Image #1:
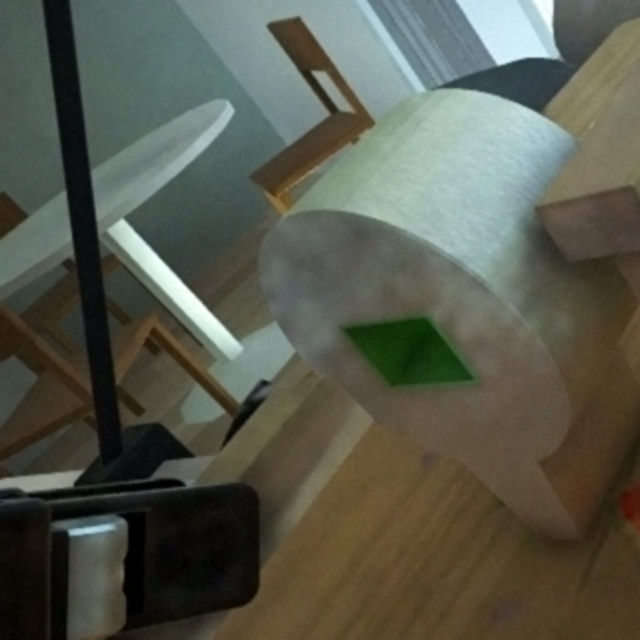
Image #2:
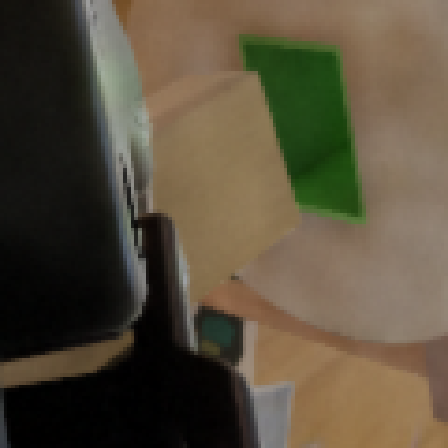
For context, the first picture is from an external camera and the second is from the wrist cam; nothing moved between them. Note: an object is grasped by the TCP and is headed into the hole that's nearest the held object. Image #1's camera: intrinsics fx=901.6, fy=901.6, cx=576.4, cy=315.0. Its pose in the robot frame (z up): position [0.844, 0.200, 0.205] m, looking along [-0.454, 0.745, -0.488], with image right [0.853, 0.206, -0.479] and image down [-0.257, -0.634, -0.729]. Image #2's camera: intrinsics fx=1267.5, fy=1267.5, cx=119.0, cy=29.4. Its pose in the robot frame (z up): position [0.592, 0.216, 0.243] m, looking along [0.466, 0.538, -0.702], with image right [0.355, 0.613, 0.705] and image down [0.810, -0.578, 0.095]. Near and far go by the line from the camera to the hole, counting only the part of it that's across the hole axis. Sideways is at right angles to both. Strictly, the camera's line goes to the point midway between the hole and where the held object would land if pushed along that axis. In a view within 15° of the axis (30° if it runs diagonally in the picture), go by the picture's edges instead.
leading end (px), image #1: x=323, y=403
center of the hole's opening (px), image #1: x=407, y=353
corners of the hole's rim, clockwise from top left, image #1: x=343, y=329, x=426, y=317, x=475, y=380, x=391, y=385
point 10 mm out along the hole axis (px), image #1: x=383, y=385
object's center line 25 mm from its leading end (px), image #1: x=249, y=495
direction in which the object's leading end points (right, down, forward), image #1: [0.42, -0.68, 0.60]
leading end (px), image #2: x=245, y=146
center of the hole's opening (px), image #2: x=301, y=128
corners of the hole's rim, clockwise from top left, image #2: x=242, y=41, x=336, y=52, x=361, y=217, x=270, y=197
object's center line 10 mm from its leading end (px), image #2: x=203, y=174
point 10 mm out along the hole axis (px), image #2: x=265, y=153
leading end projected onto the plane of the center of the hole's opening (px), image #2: x=322, y=95
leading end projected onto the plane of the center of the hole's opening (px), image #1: x=375, y=338
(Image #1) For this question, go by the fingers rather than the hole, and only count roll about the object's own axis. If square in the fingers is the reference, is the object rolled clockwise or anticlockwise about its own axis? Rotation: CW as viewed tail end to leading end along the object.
anticlockwise
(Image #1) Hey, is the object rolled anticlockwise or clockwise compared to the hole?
anticlockwise
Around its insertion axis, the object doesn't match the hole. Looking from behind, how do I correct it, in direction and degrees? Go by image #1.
Clockwise by 8°
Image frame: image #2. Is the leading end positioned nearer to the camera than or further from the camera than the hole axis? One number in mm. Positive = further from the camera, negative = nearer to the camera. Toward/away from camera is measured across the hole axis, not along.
-8
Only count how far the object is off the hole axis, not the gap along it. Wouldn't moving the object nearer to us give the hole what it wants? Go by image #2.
No
